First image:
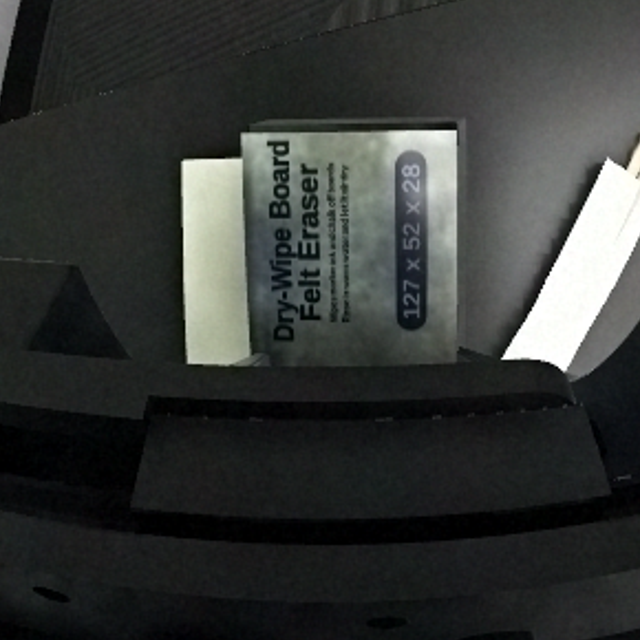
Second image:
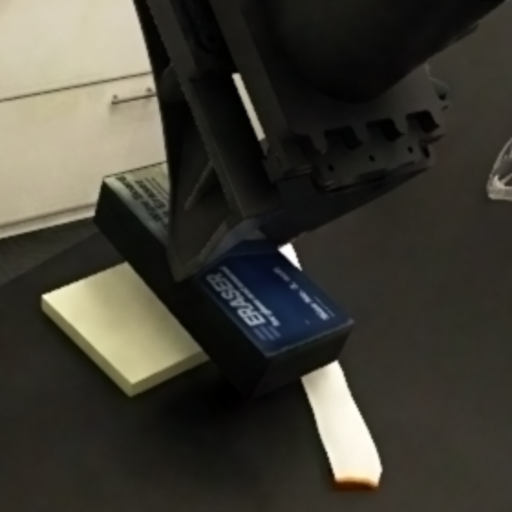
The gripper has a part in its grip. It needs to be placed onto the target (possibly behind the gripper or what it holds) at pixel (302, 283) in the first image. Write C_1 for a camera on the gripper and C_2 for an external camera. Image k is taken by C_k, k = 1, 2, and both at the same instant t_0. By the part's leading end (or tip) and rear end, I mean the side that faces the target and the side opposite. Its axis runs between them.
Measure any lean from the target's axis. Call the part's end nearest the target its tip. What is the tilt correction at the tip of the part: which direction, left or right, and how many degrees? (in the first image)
Right, 4°

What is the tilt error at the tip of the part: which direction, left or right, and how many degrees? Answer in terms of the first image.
Left, 4°

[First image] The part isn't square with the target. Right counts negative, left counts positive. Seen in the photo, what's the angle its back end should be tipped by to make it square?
4°

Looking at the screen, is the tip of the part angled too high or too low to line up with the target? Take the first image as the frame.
Too high

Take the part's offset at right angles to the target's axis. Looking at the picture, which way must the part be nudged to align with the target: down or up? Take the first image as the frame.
Up

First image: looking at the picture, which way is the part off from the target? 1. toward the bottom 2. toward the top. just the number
1

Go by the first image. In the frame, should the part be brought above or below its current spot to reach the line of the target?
Above

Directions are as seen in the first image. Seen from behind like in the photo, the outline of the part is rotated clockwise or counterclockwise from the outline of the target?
clockwise

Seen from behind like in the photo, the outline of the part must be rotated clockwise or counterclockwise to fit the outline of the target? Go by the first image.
counterclockwise

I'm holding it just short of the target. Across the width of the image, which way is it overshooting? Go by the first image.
To the right.

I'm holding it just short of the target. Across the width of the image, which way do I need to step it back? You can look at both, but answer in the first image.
To the left.

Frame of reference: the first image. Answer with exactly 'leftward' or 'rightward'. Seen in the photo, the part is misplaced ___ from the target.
rightward
